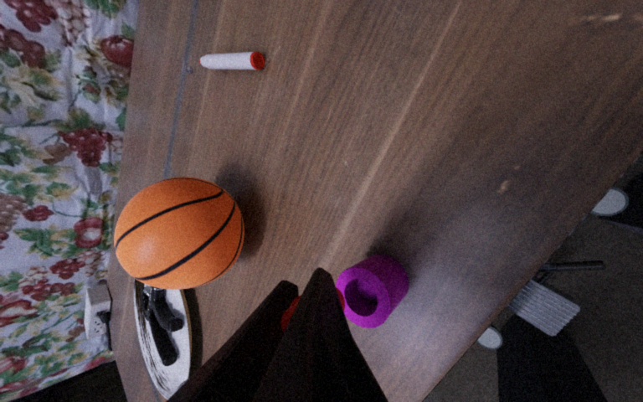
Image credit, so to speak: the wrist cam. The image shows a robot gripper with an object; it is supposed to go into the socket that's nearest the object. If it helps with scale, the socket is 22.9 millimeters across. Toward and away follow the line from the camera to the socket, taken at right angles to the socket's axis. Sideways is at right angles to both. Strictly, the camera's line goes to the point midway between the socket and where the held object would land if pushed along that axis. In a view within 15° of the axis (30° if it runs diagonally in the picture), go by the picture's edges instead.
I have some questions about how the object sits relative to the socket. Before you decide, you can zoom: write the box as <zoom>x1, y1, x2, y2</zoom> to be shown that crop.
<zoom>300, 230, 400, 330</zoom>
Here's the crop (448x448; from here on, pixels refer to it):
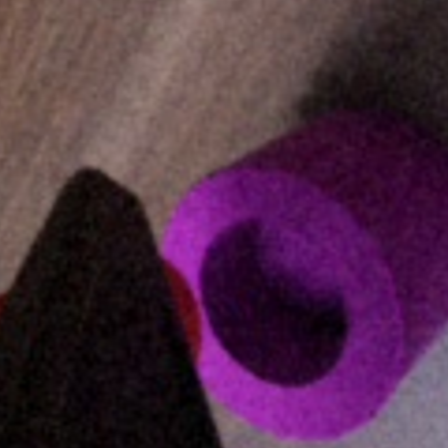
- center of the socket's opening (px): [269, 302]
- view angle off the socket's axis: 36°
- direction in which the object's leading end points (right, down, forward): [0.38, 0.18, 0.91]
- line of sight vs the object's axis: 24°
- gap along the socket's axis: 26 mm
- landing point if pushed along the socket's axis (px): [234, 252]

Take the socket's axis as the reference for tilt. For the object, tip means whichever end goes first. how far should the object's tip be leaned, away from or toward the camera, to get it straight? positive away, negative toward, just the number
-18°

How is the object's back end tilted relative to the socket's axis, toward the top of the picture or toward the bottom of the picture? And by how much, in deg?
0°
